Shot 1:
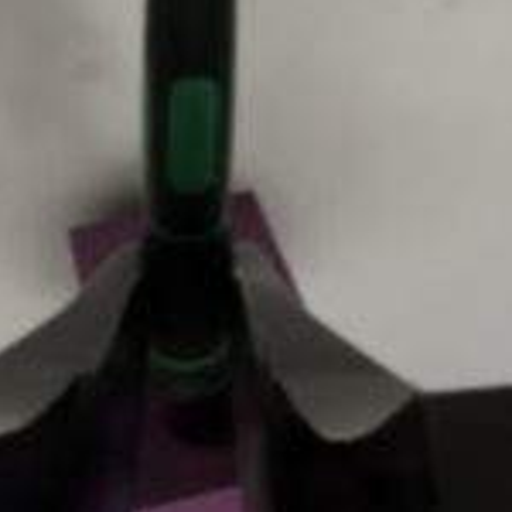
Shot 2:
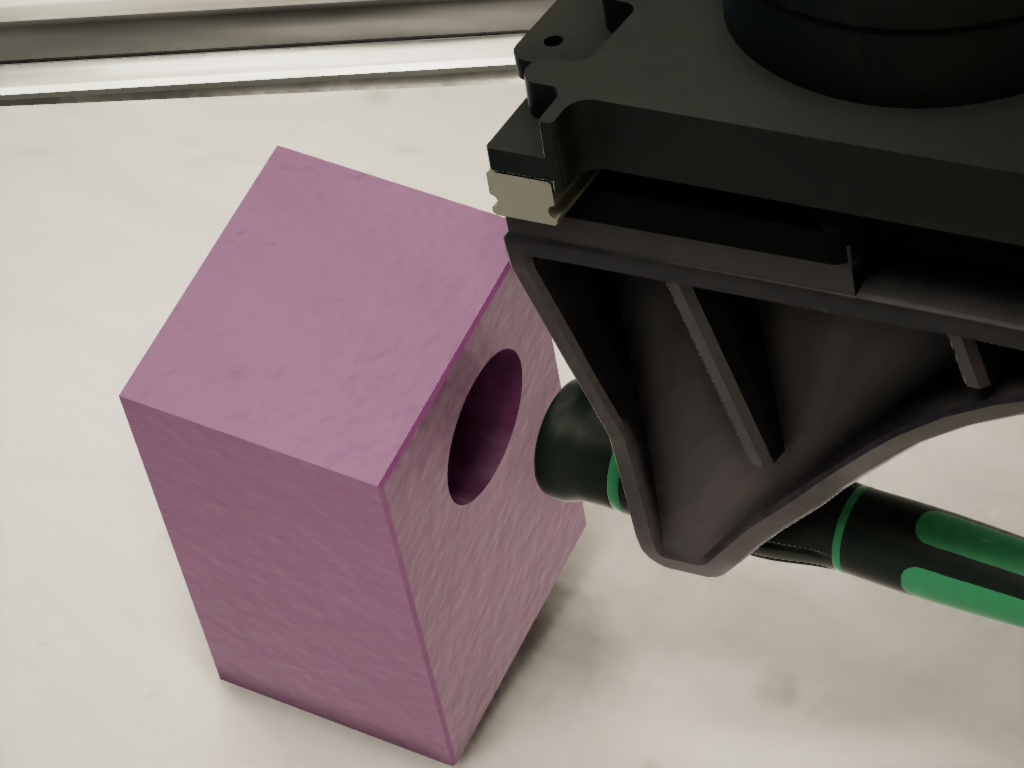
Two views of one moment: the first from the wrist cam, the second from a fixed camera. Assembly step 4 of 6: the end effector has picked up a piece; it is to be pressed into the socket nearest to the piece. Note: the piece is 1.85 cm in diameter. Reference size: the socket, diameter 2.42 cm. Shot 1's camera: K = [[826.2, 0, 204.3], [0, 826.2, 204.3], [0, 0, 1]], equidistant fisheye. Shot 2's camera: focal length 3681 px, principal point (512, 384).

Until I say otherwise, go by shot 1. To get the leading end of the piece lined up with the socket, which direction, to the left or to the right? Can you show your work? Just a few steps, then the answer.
Leading end at (184, 364), socket at (212, 397)
Gap along the axis ≈ 9.6 mm
Pushed straight in, it lands at (186, 390)
Its miss has a component of 24.8 px to the left
Scale that way ≈ 4.8 px/mm
Offset = 24.8 / 4.8 = 5.2 mm
Answer: right
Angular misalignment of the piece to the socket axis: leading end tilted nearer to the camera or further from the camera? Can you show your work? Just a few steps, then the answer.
If it were straight, the piece would be seen about 35° from end-on
It's seen about 30° from end-on
Its back end leans 35 - 30 = 5° nearer to the camera, so its leading end points further from the camera
Answer: further
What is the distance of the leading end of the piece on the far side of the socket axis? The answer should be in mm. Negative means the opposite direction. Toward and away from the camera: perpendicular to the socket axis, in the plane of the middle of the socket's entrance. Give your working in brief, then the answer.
Shot 1: leading end at (184, 364), socket at (212, 397)
Shot 2: leading end at (560, 434), socket at (485, 427)
Let g be the gap along the axis, d the offset away from shot 1's camera, and s the offset to the right in shot 1
s ≈ -5.2 mm
In shot 1 it looks 6.9 mm out along the axis: 0.54 g + 0.84 d + 0.02 s = 6.9
In shot 2 it looks 10.8 mm out along the axis: 0.94 g + 0.26 d - 0.22 s = 10.8
Solving: g = 9.7 mm, d = 2.1 mm
Answer: 2.1
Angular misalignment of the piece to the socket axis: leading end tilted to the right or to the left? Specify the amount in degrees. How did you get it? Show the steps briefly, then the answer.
Leading end at (184, 364)
50 mm back along its center line: (187, 200)
If it were straight, that would be at (167, 180)
The difference has a component of 18.7 px to the right
At about 6.51 px/mm, that's 18.7 / 6.51 = 2.9 mm
Its back end leans asin(2.9 / 50) = 3° that way, so its leading end points to the left
Answer: left, 3°
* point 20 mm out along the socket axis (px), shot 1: (209, 341)
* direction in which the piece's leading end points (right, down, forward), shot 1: [-0.03, 0.65, 0.76]
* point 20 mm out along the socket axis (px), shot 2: (608, 468)
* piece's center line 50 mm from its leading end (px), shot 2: (865, 532)
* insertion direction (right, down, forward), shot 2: [-0.89, -0.30, 0.34]
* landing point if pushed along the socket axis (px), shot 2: (501, 414)
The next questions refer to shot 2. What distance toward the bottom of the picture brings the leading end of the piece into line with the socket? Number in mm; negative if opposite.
2.5
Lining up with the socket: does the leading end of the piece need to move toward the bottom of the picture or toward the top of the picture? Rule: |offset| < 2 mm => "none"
down
